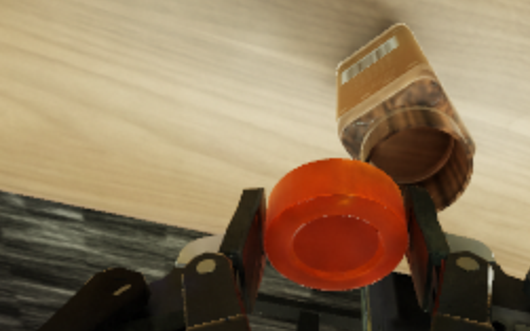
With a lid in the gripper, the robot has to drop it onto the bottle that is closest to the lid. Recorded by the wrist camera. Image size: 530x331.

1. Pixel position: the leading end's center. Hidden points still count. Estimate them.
[335, 211]
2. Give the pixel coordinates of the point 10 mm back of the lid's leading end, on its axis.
[336, 234]
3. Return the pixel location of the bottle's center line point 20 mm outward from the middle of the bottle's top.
[427, 208]
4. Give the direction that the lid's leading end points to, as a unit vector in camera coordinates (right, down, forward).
[-0.03, -0.68, 0.73]
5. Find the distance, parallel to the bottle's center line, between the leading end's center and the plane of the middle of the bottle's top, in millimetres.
10.4 mm
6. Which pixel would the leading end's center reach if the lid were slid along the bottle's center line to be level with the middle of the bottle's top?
[335, 194]
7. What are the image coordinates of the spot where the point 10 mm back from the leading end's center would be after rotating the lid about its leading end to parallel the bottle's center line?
[335, 230]
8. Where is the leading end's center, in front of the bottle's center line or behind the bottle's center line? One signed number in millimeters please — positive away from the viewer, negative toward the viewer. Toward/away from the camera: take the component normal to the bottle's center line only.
3.8
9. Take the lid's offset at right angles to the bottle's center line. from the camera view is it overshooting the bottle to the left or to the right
to the left
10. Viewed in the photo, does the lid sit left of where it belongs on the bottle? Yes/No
Yes
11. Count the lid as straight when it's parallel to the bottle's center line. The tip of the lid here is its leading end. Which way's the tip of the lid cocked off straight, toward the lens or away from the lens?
Toward
